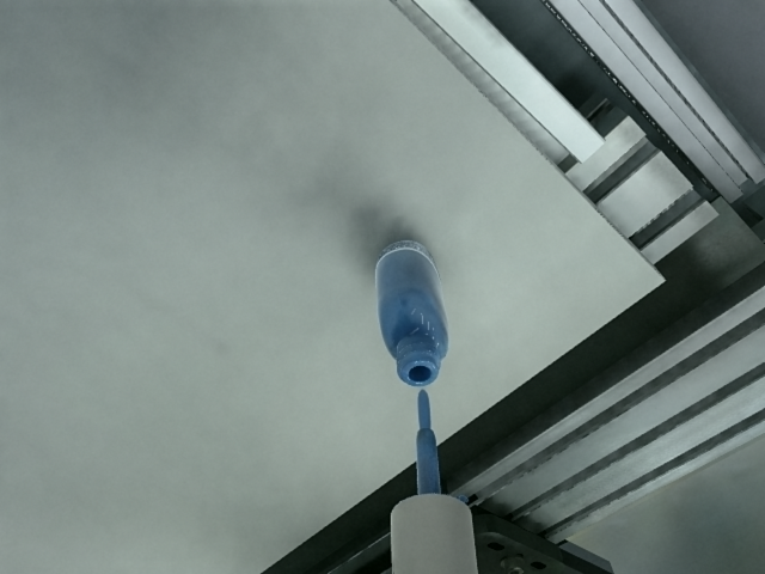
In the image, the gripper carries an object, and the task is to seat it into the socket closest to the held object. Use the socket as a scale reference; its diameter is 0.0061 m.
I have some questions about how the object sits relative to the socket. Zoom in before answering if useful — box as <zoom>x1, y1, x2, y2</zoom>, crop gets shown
<zoom>310, 290, 500, 480</zoom>
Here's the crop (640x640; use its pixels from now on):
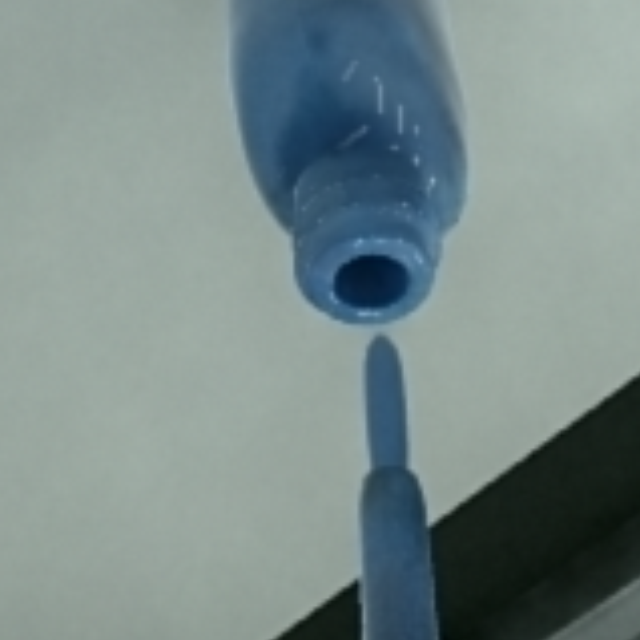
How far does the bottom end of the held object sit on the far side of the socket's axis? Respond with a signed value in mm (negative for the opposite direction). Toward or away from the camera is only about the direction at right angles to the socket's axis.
-4.2
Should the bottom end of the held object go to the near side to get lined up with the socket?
no
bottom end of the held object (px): [380, 339]
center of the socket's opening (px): [370, 283]
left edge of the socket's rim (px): [333, 287]
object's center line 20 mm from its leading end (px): [395, 563]
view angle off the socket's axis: 46°
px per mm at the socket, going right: 12.0
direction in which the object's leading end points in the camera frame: [0.01, -0.60, 0.80]
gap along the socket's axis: 10.2 mm
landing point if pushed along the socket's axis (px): [369, 246]
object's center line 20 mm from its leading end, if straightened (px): [407, 560]
